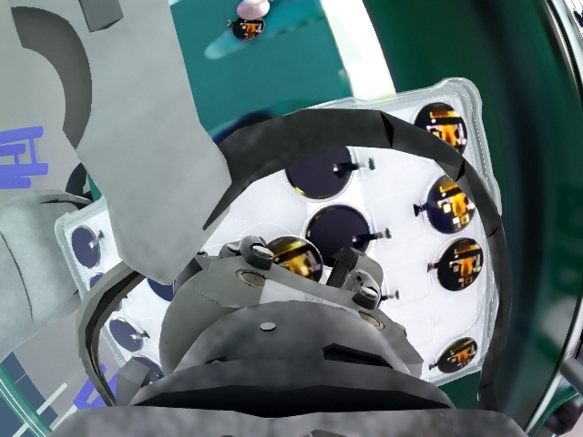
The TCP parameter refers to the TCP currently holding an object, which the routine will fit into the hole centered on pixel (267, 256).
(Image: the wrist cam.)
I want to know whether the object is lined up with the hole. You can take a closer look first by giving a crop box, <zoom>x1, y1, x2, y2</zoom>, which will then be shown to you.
<zoom>220, 160, 430, 370</zoom>
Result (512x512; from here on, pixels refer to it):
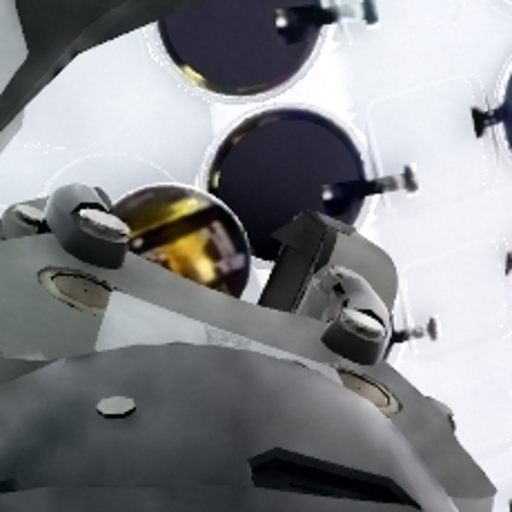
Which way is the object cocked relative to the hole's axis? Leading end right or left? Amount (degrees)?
Right, 1.1°
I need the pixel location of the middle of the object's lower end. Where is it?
(170, 258)
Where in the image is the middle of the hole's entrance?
(114, 235)
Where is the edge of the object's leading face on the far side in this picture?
(146, 323)
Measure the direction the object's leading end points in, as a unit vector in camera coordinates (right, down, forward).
[0.11, -0.23, 0.97]
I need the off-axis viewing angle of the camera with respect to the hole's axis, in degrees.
22.9°
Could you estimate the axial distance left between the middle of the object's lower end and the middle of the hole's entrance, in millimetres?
4.0 mm
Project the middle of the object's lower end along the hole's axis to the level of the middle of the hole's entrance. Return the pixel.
(171, 253)
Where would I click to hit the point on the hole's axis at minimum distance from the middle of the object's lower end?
(111, 240)
